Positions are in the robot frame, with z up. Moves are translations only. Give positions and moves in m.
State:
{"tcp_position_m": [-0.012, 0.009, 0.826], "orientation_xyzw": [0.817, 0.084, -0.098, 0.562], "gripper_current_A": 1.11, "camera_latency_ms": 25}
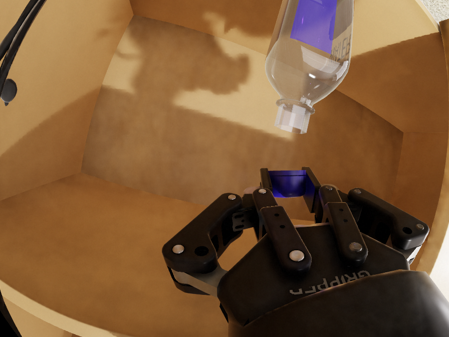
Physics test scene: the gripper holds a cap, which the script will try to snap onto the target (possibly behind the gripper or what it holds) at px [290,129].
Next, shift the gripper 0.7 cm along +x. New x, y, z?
[-0.005, 0.009, 0.826]
